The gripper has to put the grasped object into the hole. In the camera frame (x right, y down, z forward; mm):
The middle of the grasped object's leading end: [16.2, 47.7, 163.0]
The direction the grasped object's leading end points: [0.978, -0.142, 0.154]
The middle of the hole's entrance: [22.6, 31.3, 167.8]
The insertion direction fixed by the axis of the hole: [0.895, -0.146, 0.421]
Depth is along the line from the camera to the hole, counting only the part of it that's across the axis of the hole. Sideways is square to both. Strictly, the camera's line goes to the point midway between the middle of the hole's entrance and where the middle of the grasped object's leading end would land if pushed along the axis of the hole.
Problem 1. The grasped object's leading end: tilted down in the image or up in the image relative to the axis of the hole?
Down
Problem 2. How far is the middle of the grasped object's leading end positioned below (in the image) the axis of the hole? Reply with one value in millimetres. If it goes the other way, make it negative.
14.7
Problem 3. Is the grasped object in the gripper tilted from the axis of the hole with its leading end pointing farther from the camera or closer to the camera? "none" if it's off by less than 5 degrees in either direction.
Closer
